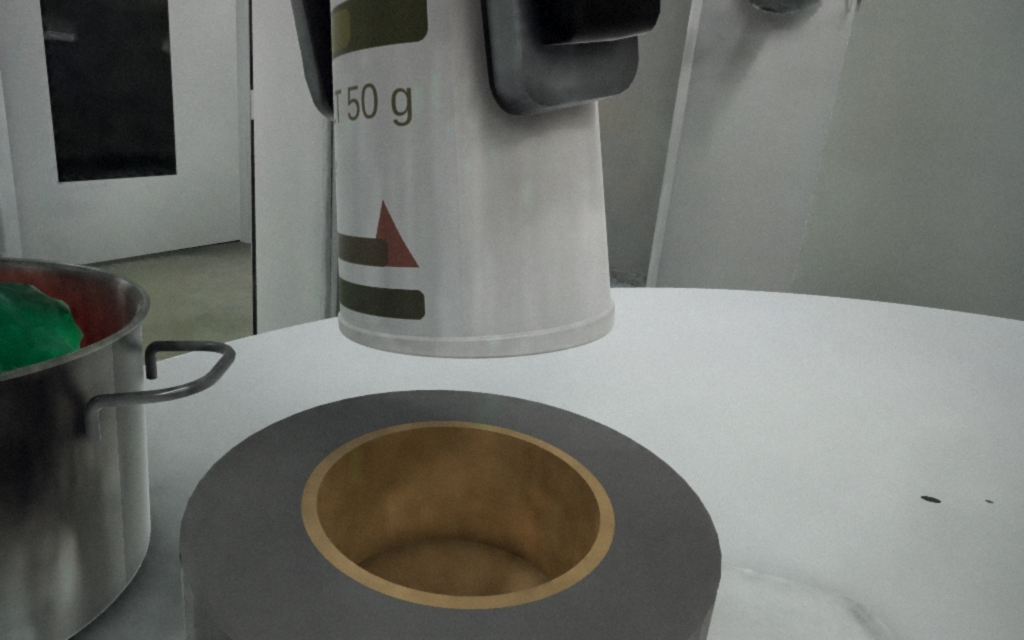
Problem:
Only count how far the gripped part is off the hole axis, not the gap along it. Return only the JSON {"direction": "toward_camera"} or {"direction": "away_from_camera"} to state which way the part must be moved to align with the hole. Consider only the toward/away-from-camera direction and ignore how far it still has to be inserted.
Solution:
{"direction": "toward_camera"}
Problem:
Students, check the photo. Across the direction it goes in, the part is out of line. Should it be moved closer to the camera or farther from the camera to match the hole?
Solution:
Closer
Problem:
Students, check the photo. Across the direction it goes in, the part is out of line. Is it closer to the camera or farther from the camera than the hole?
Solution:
Farther
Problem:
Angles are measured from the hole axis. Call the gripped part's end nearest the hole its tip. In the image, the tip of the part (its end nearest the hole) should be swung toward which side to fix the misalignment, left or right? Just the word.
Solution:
left
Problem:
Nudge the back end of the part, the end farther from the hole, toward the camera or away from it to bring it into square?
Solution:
Toward the camera
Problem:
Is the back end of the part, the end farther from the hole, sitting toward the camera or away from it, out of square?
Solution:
Away from it
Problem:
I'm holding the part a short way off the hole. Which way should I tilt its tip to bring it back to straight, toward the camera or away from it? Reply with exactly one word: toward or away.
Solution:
away
